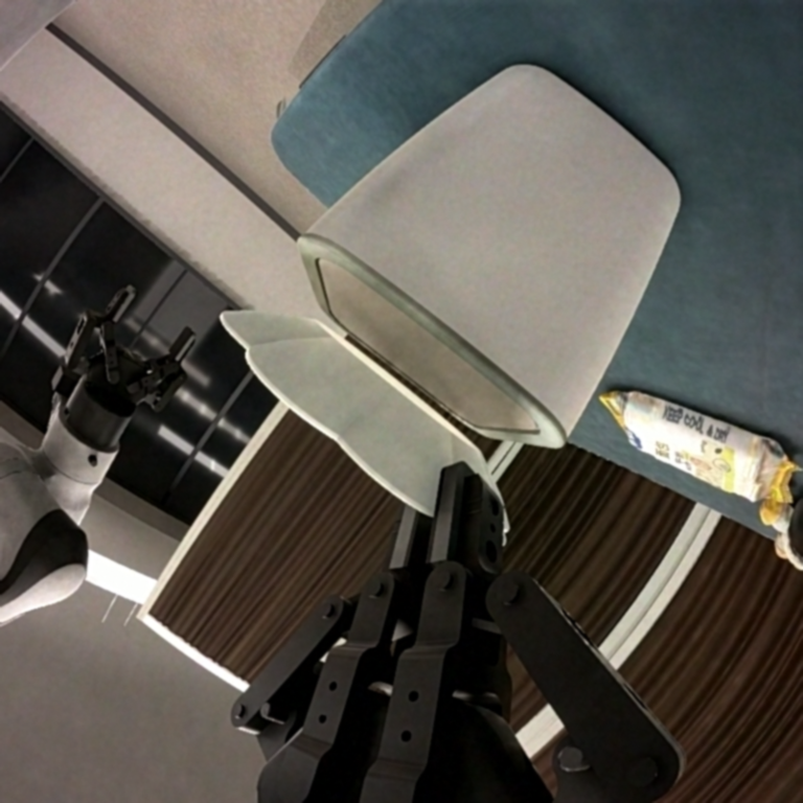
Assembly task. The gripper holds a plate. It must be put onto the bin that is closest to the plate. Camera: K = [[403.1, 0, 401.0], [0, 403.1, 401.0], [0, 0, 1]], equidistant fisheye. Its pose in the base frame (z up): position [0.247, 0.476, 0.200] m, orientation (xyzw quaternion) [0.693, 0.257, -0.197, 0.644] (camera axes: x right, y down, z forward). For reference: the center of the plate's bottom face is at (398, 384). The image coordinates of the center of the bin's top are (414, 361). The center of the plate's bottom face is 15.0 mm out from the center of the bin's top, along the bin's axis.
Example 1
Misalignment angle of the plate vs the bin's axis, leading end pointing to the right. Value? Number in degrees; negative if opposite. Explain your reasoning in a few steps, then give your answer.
Leading end at (398, 384)
20 mm back along its center line: (372, 416)
If it were straight, that would be at (372, 417)
The difference has a component of 0.8 px to the left
At about 2.09 px/mm, that's 0.8 / 2.09 = 0.4 mm
Its back end leans asin(0.4 / 20) = 1° that way, so its leading end points to the right
Answer: +1

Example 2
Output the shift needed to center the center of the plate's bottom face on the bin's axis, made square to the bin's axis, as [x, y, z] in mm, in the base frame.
[-0.4, -6.0, 0.0]

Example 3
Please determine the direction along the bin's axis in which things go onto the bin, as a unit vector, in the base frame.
[0.00, 0.00, -1.00]

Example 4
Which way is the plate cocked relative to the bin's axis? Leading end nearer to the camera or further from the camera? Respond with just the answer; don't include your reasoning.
nearer

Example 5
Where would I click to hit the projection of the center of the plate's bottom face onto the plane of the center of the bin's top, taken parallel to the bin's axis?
(416, 360)

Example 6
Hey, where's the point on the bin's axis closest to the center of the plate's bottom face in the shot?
(396, 384)
